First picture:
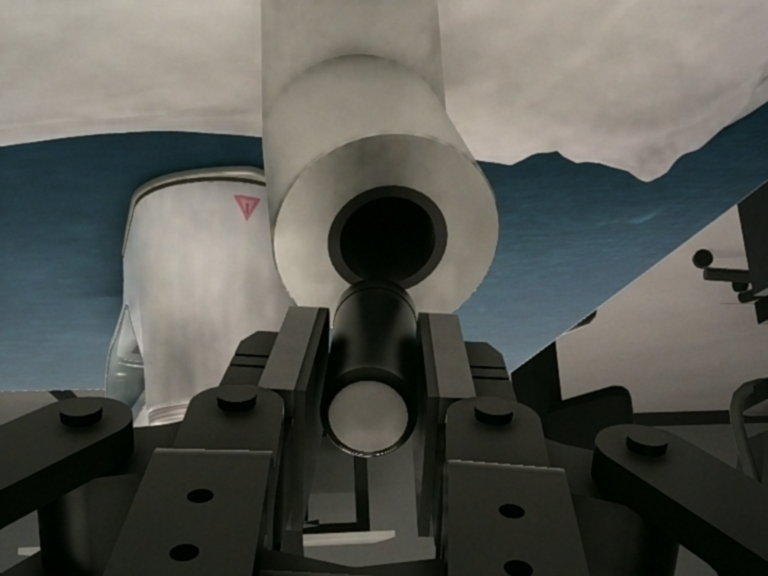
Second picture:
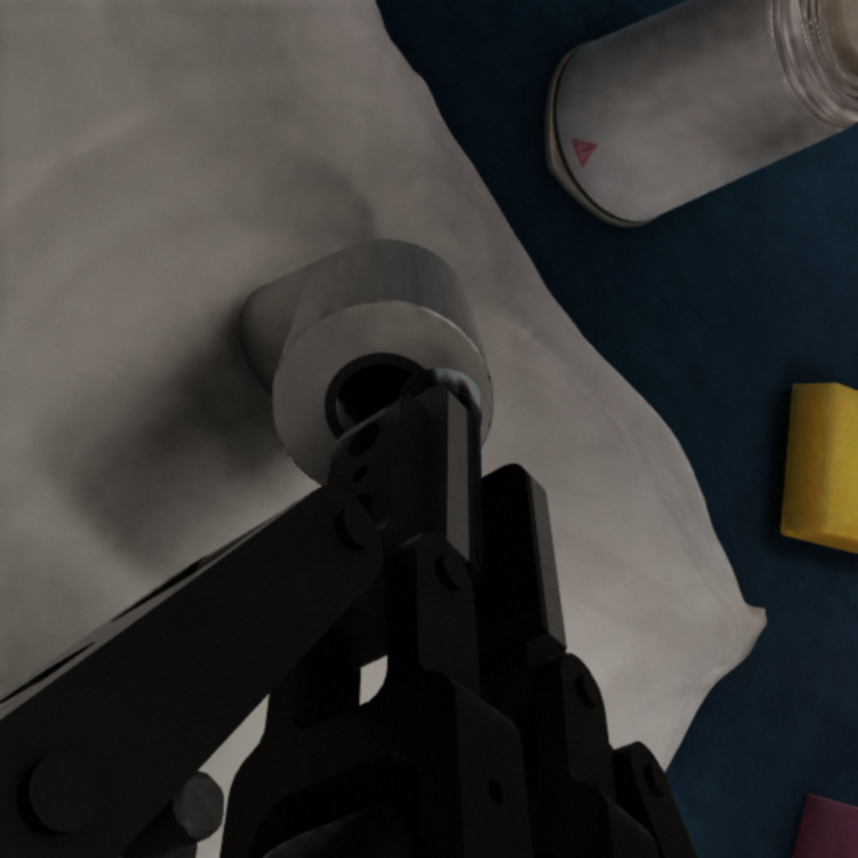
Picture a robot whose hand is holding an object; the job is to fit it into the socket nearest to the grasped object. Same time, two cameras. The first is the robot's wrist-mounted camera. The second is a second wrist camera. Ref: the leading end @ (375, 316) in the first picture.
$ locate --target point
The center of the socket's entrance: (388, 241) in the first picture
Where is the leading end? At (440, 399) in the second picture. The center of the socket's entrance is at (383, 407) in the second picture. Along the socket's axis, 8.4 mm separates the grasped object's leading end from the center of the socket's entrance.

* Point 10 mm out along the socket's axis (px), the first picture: (396, 265)
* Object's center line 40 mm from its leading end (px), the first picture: (369, 403)
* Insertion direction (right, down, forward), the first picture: [-0.15, -0.50, 0.85]
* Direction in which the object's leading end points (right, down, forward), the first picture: [0.02, -0.31, 0.95]
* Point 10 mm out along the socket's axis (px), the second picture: (382, 428)
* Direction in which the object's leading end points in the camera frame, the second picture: [0.02, -0.65, 0.76]
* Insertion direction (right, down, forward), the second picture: [-0.03, -0.43, 0.90]
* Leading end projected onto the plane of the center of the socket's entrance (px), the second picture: (438, 383)
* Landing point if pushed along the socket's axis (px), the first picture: (369, 294)
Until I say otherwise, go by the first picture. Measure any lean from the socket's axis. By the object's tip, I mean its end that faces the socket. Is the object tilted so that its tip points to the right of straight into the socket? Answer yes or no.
yes
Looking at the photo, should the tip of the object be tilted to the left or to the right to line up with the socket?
To the left.
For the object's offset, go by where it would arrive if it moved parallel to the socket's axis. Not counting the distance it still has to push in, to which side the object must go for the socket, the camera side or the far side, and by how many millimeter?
To the camera side, 10.6 mm.
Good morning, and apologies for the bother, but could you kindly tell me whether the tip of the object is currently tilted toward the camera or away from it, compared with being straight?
Away
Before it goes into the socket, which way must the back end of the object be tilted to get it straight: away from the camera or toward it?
The back end must be tilted 15° away from the camera.
